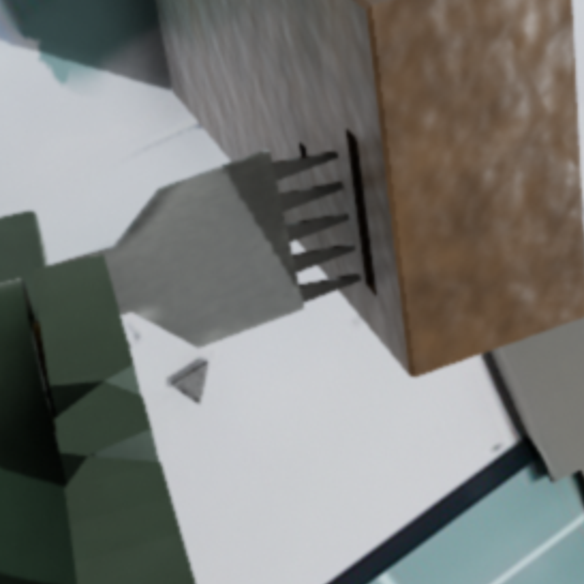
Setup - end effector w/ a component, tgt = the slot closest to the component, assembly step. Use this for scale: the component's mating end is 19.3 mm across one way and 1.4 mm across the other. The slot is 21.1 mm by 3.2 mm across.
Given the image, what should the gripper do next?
Roll the component 18° clockwise, as seen from its tail end. Shift the component 3.1 mm toward the viewer. Then slide it straight in.
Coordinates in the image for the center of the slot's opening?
(361, 214)
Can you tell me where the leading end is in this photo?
(350, 214)
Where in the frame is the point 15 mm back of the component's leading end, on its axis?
(229, 251)
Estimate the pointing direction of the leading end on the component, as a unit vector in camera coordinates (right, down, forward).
[0.90, -0.27, 0.35]
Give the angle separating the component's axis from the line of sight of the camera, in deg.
72
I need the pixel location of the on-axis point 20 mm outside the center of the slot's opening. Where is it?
(197, 265)
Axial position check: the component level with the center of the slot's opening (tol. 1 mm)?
yes
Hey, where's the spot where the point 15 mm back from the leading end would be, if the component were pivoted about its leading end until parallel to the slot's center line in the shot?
(229, 252)
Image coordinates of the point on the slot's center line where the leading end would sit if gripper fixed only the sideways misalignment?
(358, 215)
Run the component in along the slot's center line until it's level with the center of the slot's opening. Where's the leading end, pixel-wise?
(353, 213)
